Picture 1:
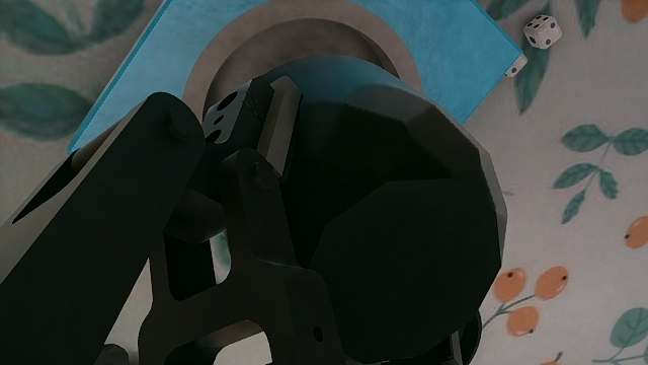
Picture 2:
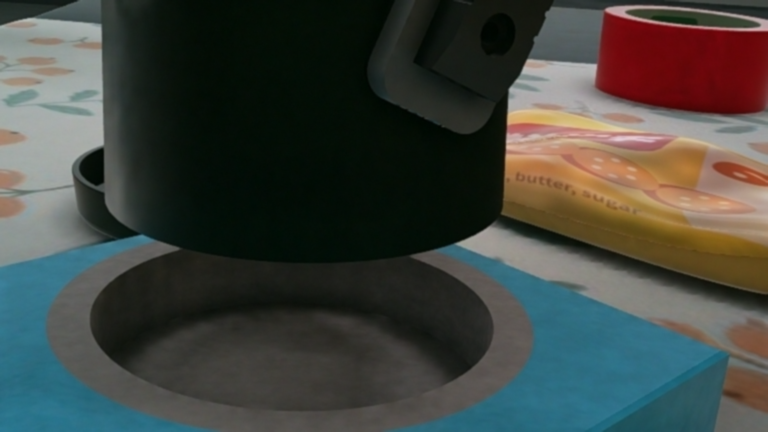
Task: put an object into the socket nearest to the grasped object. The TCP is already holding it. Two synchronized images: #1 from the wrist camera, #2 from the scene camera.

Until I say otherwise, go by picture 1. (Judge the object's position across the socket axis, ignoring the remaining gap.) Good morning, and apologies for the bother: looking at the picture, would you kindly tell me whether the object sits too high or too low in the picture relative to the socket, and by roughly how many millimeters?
Too low, by 7.8 mm
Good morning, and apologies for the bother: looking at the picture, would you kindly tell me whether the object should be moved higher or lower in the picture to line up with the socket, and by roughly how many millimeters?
Higher, by 7.8 mm
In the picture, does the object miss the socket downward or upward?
It misses downward in the picture.
